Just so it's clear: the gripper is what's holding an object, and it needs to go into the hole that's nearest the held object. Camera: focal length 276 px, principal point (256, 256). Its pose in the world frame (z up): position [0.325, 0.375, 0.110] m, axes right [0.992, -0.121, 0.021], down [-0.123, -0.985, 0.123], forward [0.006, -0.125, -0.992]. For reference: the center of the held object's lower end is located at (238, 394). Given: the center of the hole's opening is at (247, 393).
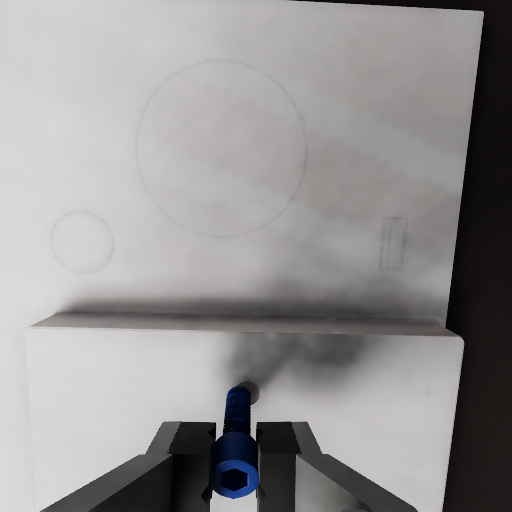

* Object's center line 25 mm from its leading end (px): (234, 466)
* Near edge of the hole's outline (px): (247, 381)
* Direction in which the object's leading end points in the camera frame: [-0.02, -0.25, 0.97]
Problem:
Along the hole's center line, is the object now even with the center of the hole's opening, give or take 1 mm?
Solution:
Yes
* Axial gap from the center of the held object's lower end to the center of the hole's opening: 1 mm
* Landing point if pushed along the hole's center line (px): (238, 393)
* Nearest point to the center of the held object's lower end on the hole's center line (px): (247, 395)
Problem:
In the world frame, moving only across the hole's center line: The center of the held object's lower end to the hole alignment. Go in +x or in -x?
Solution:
+x
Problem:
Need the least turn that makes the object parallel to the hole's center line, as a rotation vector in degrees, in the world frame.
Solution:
[-7, 1, 0]
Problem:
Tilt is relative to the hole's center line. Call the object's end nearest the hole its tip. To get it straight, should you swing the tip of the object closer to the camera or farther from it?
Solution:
farther
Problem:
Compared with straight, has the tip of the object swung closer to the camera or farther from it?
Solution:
closer
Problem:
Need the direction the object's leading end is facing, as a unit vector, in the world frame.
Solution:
[0.02, 0.13, -0.99]
